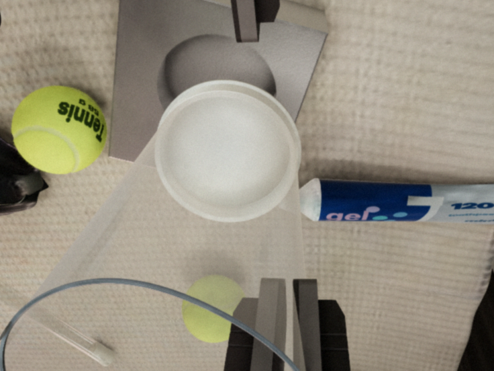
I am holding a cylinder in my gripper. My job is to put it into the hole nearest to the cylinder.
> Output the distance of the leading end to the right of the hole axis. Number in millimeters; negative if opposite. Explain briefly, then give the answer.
Leading end at (228, 150), hole at (216, 92)
Gap along the axis ≈ 72.2 mm
Pushed straight in, it lands at (240, 87)
Its miss has a component of 22.7 px to the right
Scale that way ≈ 1.53 px/mm
Offset = 22.7 / 1.53 = 14.8 mm
So: 14.8

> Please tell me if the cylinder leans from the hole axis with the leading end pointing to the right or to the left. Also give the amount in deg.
right, 4°

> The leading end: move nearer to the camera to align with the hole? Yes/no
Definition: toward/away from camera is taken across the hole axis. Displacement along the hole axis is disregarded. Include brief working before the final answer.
Leading end at (228, 150), hole at (216, 92)
Gap along the axis ≈ 72.2 mm
Pushed straight in, it lands at (240, 87)
Its miss has a component of 10.8 px nearer to the camera
Scale that way ≈ 1.36 px/mm
Offset = 10.8 / 1.36 = 7.9 mm
So: no

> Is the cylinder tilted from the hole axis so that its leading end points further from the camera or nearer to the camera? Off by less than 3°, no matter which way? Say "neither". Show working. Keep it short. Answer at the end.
Leading end at (228, 150)
50 mm back along its center line: (212, 195)
If it were straight, that would be at (215, 214)
The difference has a component of 16.2 px nearer to the camera
At about 1.68 px/mm, that's 16.2 / 1.68 = 9.6 mm
Its rear end leans asin(9.6 / 50) = 11° that way, so its leading end points further from the camera
So: further

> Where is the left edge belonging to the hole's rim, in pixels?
(157, 77)

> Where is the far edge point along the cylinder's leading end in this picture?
(212, 210)

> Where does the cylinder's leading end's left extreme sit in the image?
(158, 131)

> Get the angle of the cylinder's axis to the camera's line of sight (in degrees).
24°
